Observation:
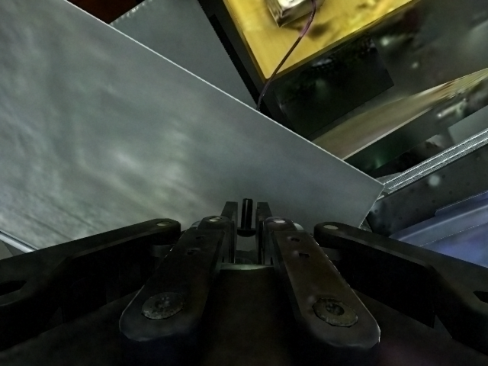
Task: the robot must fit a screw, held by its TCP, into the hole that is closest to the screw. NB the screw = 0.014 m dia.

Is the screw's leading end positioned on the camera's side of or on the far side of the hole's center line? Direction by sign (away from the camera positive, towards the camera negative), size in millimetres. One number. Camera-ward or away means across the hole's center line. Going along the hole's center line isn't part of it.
0
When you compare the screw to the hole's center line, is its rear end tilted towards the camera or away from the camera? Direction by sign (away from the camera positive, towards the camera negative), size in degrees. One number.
9.9
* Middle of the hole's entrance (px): (239, 264)
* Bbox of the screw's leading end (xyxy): [235, 234, 255, 238]
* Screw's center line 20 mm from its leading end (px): (247, 201)
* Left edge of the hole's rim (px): (225, 263)
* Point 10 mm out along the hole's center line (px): (240, 247)
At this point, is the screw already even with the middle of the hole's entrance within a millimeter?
No
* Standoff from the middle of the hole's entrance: 17 mm
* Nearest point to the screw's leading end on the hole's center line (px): (241, 236)
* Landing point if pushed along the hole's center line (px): (243, 264)
